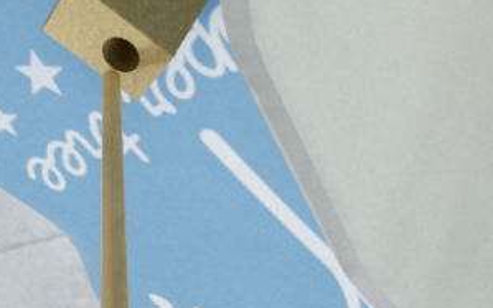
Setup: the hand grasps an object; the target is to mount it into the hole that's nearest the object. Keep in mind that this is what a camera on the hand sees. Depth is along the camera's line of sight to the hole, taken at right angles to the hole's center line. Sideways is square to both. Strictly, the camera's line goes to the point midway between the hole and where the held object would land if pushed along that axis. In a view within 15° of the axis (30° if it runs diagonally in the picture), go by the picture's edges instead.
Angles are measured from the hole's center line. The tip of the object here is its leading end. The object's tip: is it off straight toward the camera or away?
Away, by 12.2°.
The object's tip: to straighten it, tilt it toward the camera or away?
Toward, by 12.2°.
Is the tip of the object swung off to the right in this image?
No.
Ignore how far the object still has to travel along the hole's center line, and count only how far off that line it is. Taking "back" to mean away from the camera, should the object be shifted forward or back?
forward
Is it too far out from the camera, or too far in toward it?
Too far out from the camera, 2.7 mm.
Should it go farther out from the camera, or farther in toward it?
Farther in toward the camera, 2.7 mm.
